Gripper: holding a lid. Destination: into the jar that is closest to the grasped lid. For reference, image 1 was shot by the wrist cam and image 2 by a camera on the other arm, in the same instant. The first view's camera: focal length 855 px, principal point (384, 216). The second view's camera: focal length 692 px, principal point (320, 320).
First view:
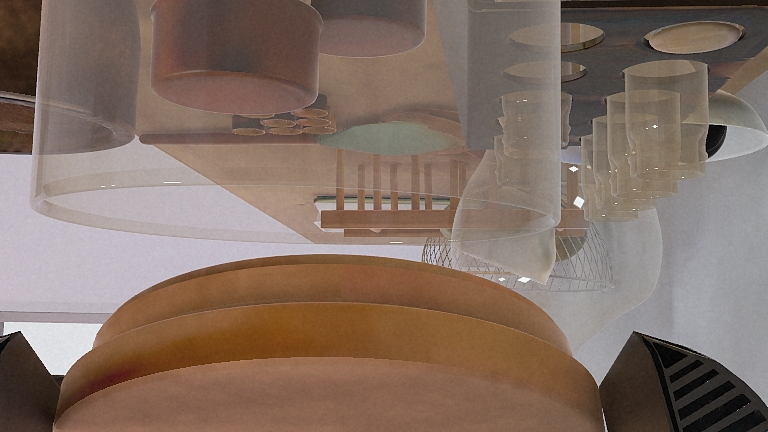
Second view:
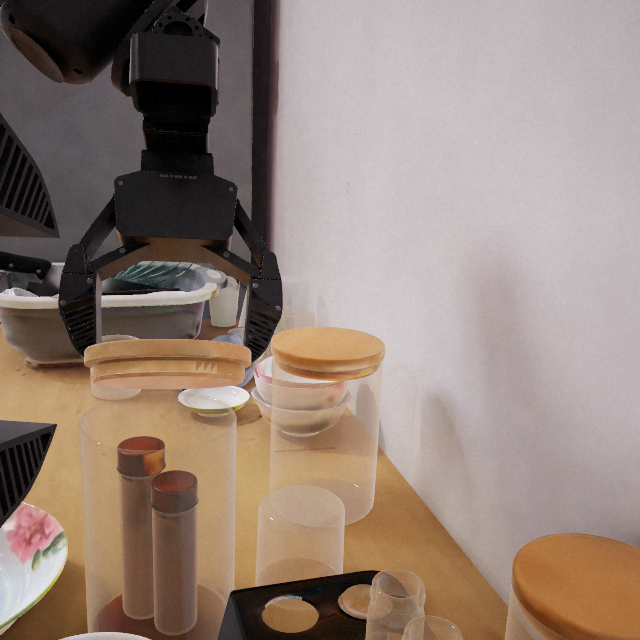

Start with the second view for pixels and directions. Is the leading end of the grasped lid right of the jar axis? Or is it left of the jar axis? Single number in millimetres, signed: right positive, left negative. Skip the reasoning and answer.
6.4

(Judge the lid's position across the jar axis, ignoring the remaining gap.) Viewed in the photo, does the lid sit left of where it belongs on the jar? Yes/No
No

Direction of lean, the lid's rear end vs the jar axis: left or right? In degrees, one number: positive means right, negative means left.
2

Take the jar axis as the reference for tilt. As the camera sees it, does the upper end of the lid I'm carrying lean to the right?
Yes

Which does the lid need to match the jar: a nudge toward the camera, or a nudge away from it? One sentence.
It needs a nudge away from the camera.

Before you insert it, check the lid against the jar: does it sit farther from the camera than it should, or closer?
Closer

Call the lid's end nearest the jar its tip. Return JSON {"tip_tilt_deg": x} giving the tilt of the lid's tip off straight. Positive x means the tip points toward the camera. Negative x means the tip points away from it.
{"tip_tilt_deg": 25}

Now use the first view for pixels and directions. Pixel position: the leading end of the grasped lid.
(335, 361)

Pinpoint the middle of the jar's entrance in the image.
(302, 222)

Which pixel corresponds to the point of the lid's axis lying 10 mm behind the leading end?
(334, 409)

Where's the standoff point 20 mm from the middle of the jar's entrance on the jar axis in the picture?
(299, 326)

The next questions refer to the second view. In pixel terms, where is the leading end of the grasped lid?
(169, 383)

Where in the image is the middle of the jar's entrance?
(159, 418)

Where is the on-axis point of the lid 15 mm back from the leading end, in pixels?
(169, 359)

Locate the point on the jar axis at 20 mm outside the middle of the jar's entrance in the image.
(158, 388)

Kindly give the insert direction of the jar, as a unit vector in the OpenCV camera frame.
[-0.04, 0.97, 0.25]

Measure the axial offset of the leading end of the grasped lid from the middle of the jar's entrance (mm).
27.0

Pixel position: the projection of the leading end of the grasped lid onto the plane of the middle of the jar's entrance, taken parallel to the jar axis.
(169, 423)

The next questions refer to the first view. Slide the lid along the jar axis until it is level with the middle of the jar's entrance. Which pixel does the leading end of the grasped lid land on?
(339, 228)

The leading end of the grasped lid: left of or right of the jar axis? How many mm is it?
7.3 mm right

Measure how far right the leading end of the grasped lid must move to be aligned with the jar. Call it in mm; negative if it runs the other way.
-7.3

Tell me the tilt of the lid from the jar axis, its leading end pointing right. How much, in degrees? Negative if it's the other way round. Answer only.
0
